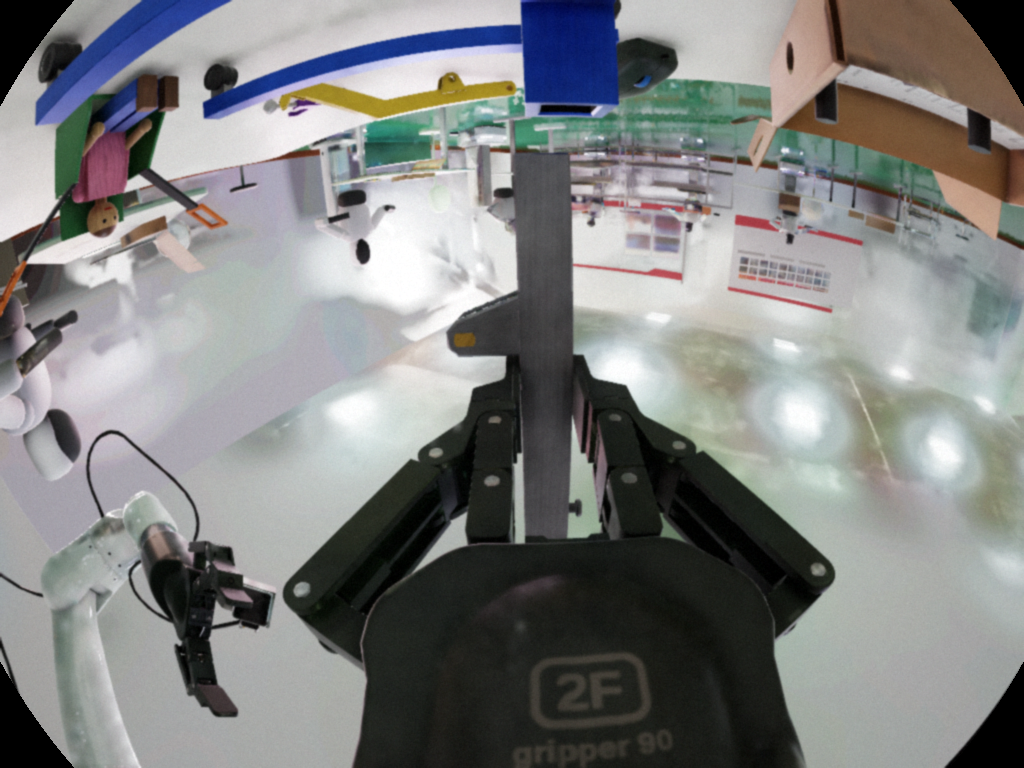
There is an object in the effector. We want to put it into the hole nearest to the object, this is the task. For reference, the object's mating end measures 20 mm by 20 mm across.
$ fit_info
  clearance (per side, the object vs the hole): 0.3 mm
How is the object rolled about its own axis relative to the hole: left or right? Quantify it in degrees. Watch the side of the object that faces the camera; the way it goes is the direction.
1° right

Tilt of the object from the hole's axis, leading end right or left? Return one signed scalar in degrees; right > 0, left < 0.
-1

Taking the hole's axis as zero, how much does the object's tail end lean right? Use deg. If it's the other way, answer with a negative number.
1

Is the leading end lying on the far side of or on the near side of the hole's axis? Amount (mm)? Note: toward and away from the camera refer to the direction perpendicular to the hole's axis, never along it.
Unclear from this view: probably between 10 mm to the near side and 0 mm. I'd look again from closer, or from another side.

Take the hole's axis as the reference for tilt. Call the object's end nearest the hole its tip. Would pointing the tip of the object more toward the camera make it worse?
No

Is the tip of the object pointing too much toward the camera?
No

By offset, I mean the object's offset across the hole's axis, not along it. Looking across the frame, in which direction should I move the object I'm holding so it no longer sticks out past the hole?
To the right.

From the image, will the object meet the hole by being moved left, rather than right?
No
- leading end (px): (540, 158)
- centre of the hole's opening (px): (567, 110)
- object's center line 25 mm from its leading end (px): (542, 222)
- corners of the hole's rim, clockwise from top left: (540, 105), (601, 106), (591, 115), (538, 114)
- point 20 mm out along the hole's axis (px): (569, 160)
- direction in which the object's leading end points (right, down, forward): [-0.04, -0.94, -0.34]
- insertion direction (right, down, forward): [-0.04, -0.88, -0.48]

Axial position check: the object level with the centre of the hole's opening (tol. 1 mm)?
no
